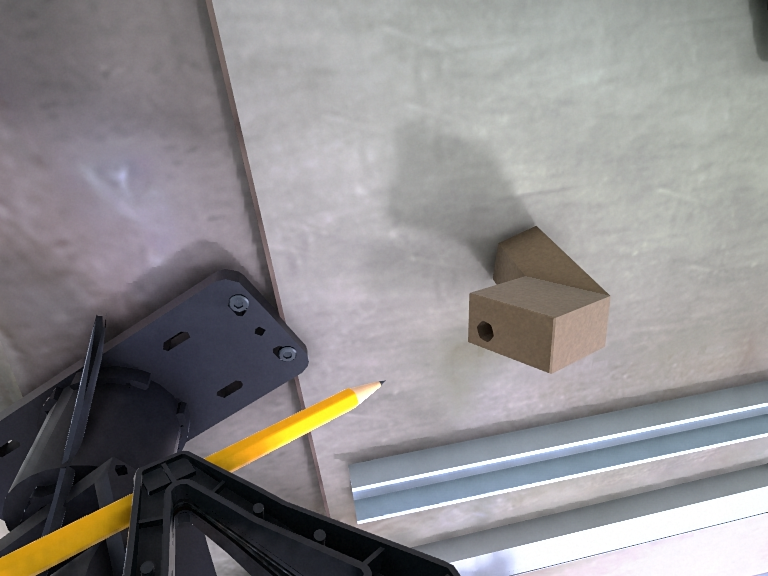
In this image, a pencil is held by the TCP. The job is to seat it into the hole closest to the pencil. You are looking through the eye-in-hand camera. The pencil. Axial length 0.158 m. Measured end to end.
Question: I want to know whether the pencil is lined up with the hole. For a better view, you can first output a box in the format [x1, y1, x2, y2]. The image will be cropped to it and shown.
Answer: [300, 250, 520, 470]
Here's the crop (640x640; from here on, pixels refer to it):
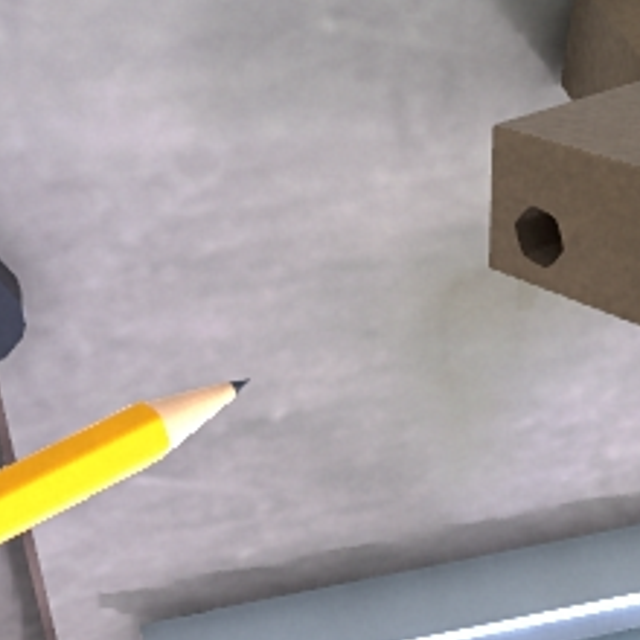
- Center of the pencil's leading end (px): (250, 379)
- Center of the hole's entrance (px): (538, 236)
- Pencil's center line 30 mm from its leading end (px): (52, 479)

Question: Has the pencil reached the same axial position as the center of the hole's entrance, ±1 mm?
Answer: No
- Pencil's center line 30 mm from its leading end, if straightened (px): (41, 461)

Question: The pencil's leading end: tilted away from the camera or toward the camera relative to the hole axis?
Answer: Away

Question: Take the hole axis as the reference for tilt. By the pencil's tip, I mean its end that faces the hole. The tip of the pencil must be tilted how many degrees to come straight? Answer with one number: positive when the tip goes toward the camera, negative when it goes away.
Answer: +2°

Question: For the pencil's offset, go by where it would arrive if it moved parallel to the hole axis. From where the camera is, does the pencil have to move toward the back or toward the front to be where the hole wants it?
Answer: front
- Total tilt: 5°
